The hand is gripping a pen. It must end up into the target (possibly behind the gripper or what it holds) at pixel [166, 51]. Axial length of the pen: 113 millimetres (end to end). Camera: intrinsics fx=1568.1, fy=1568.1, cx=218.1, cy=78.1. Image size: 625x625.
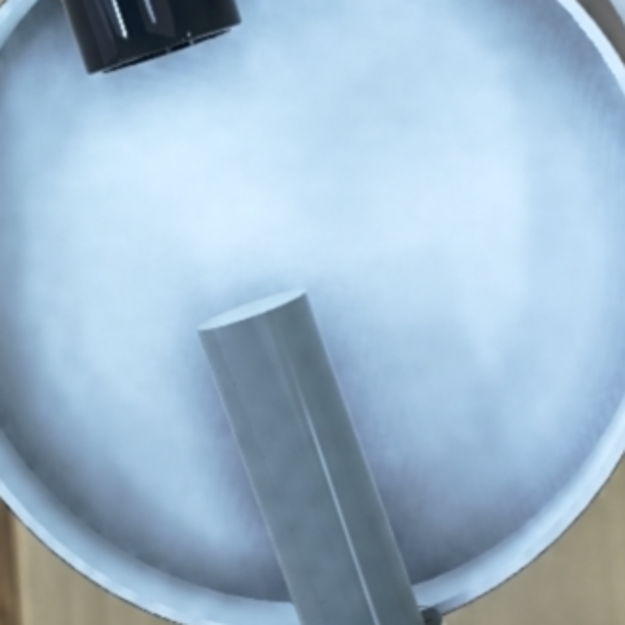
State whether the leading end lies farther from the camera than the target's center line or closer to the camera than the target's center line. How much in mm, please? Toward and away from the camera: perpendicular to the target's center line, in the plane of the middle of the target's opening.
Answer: Hard to tell from this view: probably between 8 mm closer and 8 mm farther. I'd look again from closer, or from another side.
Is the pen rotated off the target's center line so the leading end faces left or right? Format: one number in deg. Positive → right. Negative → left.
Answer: -0.9
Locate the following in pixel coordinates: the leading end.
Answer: (251, 309)
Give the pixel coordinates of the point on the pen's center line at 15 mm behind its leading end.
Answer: (317, 495)
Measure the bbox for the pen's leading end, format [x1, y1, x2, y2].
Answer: [196, 289, 306, 330]
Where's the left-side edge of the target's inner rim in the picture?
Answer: (100, 73)
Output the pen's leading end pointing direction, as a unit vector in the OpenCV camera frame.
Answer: [-0.33, -0.94, 0.03]
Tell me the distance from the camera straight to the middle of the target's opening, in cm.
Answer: 11.8 cm
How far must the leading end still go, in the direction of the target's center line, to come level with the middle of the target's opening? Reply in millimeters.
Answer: 21 mm
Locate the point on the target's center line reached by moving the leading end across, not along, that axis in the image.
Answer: (254, 313)
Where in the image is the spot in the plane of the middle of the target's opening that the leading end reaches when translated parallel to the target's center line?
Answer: (165, 53)
